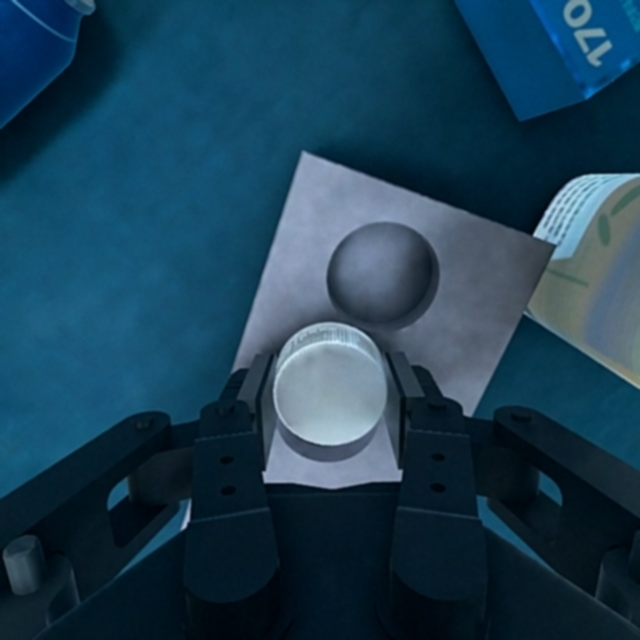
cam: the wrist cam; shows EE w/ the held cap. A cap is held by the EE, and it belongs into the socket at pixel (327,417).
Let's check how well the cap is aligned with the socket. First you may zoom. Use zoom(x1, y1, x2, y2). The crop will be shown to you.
zoom(90, 160, 470, 540)
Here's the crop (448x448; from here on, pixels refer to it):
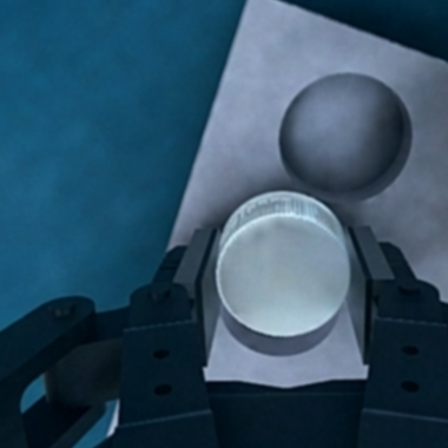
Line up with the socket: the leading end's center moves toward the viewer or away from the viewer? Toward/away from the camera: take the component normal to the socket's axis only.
Away
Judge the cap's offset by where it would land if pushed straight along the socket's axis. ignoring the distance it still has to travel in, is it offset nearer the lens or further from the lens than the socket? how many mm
nearer the lens, 19.5 mm
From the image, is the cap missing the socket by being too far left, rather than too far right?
No
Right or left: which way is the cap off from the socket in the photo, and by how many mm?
Right, 1.3 mm
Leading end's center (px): (282, 251)
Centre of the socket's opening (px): (280, 303)
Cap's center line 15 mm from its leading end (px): (283, 273)
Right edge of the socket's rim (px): (341, 302)
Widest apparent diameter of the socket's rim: 121 px
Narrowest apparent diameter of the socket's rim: 108 px
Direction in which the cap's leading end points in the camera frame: [0.02, -0.28, 0.96]
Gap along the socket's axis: 4.9 mm
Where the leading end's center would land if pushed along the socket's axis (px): (282, 245)
